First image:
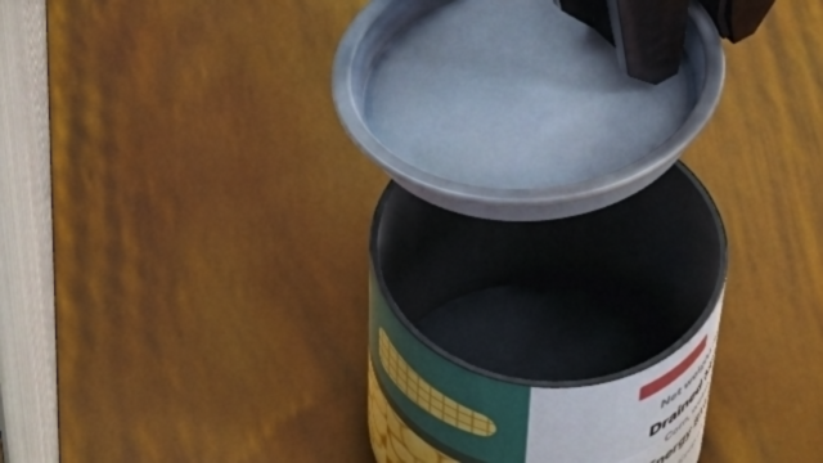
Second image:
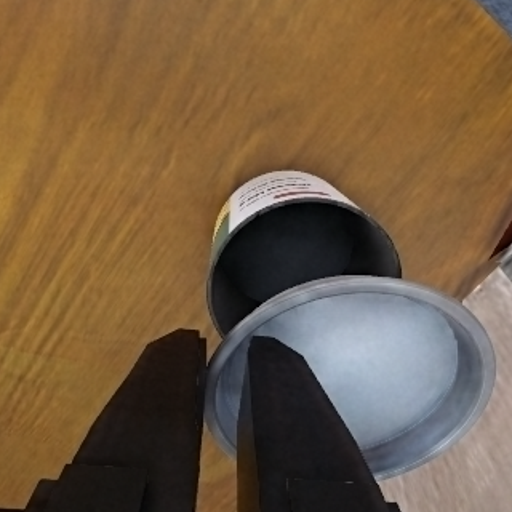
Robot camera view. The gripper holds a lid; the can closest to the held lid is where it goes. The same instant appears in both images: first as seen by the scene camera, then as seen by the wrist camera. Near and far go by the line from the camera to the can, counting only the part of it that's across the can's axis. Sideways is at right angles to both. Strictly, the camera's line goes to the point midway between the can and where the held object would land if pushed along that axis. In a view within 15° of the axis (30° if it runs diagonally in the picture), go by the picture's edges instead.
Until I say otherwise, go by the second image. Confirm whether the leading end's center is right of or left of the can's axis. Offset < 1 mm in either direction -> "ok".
ok

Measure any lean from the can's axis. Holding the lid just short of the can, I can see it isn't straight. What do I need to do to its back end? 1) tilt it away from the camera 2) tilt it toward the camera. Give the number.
2

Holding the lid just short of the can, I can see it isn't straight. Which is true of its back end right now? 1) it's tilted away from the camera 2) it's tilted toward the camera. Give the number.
1

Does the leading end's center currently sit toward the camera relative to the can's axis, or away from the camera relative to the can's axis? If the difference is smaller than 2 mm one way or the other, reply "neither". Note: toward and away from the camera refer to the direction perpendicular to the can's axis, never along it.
away

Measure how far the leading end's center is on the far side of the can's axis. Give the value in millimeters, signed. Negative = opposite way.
+5
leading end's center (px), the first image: x=529, y=102
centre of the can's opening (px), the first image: x=548, y=244
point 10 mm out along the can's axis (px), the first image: x=551, y=208
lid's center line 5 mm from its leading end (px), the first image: x=528, y=80
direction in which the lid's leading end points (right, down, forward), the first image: [0.07, 0.71, 0.70]
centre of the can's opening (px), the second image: x=304, y=293
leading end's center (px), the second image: x=337, y=375
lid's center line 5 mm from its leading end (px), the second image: x=342, y=390
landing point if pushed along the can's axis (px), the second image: x=310, y=306
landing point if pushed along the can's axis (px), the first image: x=520, y=235
